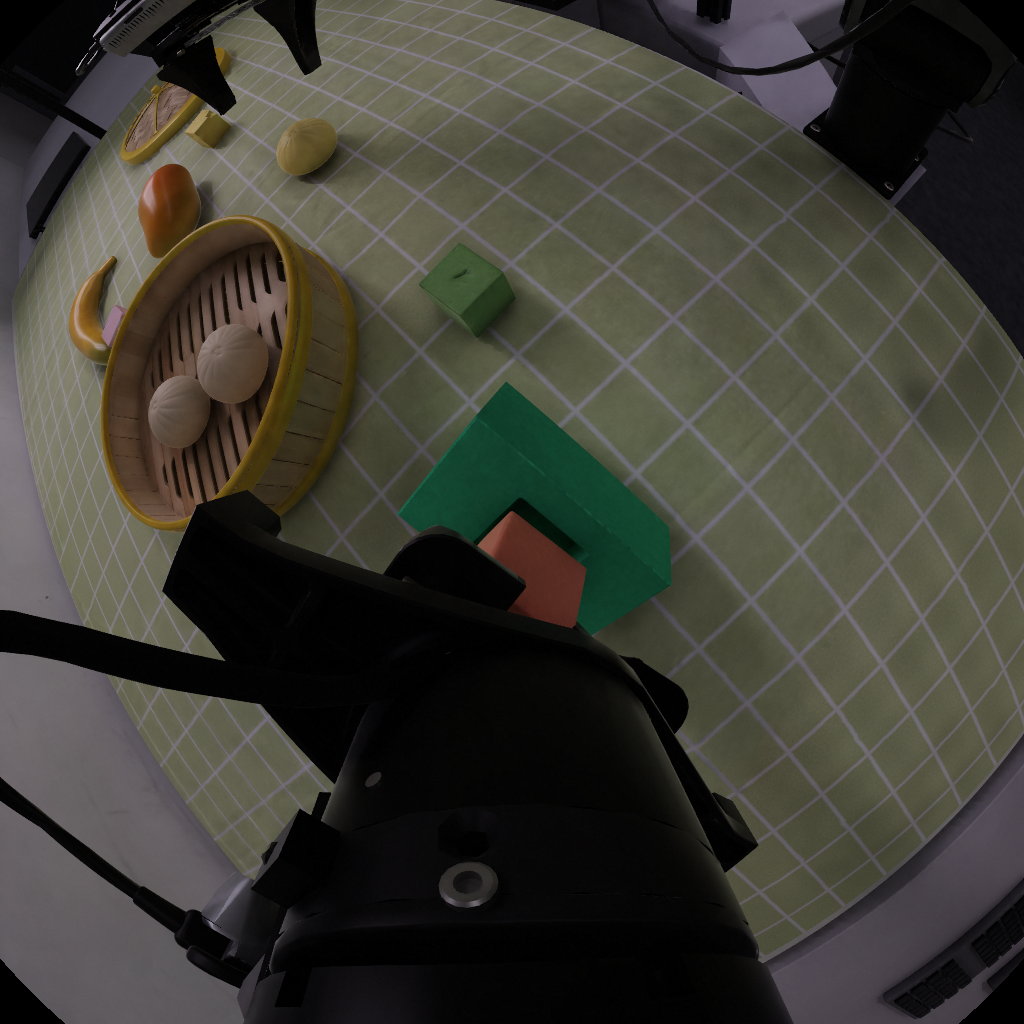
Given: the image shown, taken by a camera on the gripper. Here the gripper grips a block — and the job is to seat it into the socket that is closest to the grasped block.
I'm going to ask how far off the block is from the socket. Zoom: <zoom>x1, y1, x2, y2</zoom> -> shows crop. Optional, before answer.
<zoom>420, 370, 670, 620</zoom>
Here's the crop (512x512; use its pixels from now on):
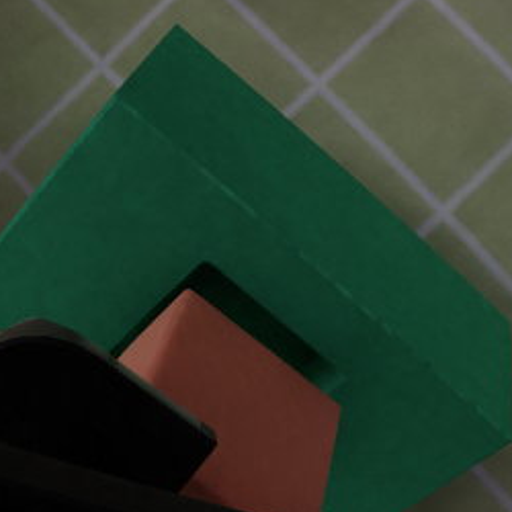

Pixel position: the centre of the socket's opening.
[217, 372]

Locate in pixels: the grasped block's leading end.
[206, 403]

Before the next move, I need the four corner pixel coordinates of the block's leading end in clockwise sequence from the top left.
[187, 285], [344, 408], [222, 502], [78, 398]

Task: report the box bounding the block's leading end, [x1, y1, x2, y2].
[78, 285, 344, 502]

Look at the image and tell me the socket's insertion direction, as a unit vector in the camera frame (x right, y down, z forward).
[0.24, -0.53, 0.81]

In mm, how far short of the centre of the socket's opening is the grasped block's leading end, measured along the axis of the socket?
17.6 mm

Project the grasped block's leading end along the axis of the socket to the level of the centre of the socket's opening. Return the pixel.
[227, 346]

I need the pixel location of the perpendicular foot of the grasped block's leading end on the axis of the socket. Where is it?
[196, 429]

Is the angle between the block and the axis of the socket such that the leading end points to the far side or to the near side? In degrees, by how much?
0 degrees

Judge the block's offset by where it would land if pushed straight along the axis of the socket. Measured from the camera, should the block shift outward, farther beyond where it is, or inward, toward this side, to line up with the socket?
Outward

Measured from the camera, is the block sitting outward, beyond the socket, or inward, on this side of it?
Inward

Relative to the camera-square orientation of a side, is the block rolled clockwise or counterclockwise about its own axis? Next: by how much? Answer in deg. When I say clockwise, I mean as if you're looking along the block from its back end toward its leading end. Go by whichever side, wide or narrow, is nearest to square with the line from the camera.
22 degrees clockwise
